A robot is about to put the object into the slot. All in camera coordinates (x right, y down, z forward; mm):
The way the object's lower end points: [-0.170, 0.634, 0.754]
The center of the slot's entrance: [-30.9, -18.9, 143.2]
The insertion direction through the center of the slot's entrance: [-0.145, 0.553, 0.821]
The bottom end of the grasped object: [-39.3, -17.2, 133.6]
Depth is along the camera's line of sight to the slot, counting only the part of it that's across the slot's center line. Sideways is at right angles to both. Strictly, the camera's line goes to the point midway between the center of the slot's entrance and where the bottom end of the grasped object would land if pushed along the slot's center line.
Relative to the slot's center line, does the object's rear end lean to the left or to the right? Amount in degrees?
3 deg right
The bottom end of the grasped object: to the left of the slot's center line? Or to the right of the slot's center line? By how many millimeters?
10.5 mm left
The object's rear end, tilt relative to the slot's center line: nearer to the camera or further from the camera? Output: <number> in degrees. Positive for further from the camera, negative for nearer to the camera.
+6
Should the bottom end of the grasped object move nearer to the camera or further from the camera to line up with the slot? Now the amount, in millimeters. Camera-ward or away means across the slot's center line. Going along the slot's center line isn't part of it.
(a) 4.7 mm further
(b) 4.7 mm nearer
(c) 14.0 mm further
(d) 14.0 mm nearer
a
